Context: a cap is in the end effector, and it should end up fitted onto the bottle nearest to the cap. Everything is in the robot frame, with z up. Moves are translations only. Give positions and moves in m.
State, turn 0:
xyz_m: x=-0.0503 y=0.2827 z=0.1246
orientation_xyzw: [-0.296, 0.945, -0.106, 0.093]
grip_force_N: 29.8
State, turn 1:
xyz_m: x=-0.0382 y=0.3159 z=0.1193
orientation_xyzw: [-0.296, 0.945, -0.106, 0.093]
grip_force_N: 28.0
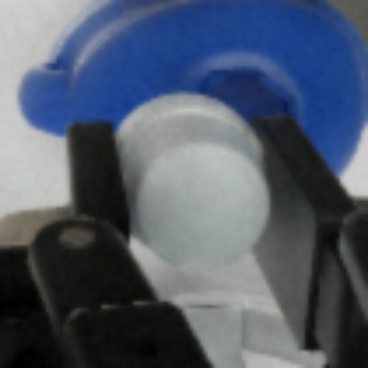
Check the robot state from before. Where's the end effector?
x=-0.0382 y=0.3159 z=0.1193
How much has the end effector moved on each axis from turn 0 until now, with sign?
x=0.0121 y=0.0332 z=-0.0053
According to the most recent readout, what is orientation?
[-0.296, 0.945, -0.106, 0.093]
